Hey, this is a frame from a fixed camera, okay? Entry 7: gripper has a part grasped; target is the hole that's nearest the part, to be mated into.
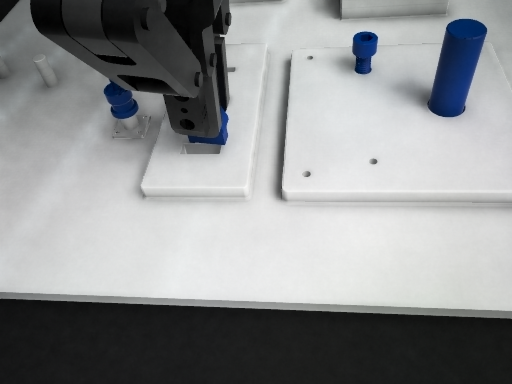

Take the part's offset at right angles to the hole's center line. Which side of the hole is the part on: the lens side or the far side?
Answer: the far side

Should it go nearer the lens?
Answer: Yes

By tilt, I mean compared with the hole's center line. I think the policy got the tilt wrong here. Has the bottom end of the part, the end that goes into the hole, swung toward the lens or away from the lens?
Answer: away

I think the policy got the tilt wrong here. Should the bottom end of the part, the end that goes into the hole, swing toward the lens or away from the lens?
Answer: toward

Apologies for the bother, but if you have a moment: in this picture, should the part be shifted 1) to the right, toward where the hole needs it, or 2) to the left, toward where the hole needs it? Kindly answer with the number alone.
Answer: 2

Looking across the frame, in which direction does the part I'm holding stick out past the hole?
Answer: To the right.

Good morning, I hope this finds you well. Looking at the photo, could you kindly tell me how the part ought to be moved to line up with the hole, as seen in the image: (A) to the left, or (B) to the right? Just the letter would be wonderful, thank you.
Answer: A

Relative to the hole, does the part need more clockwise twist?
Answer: No.

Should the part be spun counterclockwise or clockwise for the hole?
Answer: Counterclockwise

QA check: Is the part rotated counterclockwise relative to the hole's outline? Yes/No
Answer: No
